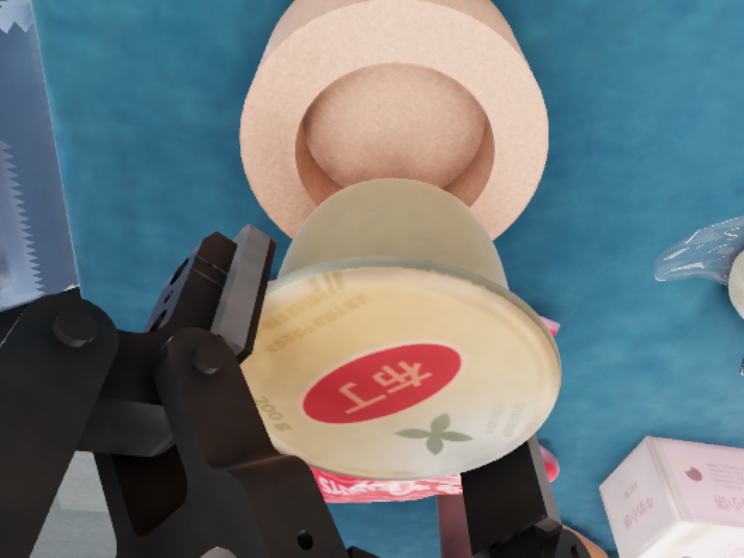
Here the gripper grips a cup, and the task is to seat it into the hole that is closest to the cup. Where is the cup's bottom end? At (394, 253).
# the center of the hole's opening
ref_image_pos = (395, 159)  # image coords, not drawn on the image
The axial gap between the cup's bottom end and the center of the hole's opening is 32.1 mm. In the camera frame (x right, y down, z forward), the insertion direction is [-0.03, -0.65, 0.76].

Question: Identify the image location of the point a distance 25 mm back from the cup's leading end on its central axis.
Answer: (391, 315)
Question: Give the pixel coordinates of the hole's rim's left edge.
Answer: (295, 162)
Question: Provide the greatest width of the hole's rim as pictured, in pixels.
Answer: 200
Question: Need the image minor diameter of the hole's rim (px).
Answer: 174
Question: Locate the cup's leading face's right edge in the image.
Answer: (486, 253)
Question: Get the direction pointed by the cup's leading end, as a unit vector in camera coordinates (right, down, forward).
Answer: [0.02, -0.65, 0.76]
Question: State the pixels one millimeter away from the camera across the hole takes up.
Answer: 2.7
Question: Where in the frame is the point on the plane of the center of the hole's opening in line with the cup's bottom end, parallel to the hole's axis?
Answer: (392, 192)
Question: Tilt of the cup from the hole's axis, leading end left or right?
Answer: Right
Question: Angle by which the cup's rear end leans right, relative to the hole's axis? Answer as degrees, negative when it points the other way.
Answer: -2.7
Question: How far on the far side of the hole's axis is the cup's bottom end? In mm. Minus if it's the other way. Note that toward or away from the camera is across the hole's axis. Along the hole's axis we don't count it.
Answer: 12.3
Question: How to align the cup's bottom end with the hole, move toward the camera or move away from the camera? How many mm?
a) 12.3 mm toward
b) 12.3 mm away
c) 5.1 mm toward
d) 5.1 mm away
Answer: a
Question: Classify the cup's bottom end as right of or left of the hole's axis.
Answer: Left
